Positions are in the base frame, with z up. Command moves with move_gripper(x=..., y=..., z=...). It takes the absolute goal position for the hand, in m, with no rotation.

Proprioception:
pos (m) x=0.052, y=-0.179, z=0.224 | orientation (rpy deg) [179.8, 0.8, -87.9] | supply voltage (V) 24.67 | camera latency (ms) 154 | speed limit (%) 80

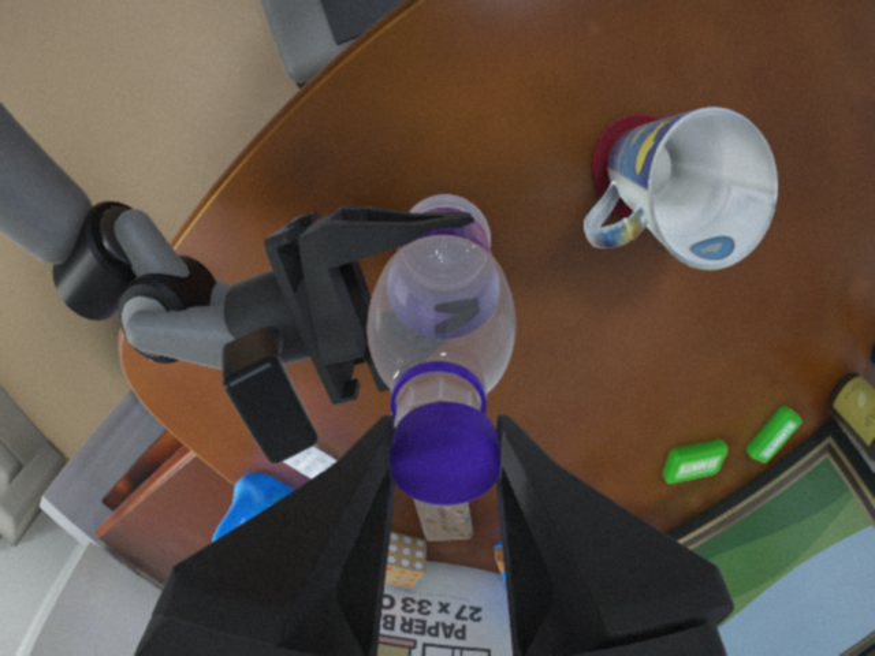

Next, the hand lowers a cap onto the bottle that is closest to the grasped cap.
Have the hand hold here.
move_gripper(x=0.052, y=-0.179, z=0.224)
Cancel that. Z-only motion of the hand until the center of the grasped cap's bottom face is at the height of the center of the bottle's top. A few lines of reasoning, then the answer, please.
Now at x=0.052, y=-0.179, z=0.224
Move by x=0.000, y=0.000, z=-0.003
x: 0.052 + 0.000 = 0.052
y: -0.179 + 0.000 = -0.179
z: 0.224 - 0.003 = 0.221
=> move_gripper(x=0.052, y=-0.179, z=0.221)
